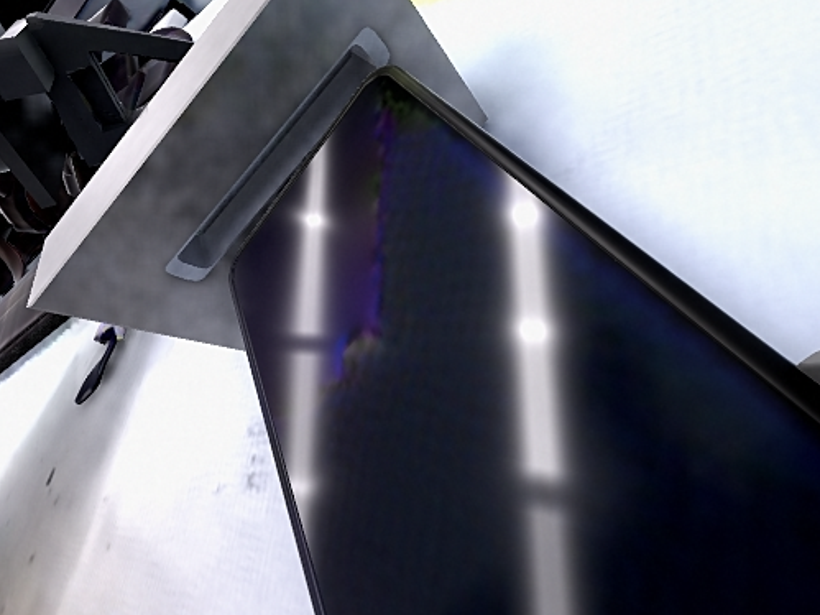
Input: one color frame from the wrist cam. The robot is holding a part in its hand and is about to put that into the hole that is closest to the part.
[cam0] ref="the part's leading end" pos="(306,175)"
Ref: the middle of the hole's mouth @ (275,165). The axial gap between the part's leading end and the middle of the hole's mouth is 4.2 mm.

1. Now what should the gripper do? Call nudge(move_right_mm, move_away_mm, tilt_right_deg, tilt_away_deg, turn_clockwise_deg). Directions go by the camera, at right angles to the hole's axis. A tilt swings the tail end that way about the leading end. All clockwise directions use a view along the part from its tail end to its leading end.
nudge(-5.9, -5.0, 1, -4, 6)
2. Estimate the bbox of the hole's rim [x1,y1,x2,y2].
[177, 47, 376, 267]
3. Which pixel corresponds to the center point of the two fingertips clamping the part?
(572,610)
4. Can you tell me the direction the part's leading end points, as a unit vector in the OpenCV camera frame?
[-0.47, -0.63, 0.62]
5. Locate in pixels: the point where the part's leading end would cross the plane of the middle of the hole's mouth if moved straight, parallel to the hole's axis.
(302,169)
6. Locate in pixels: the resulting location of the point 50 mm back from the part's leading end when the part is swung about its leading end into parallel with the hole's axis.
(381,290)
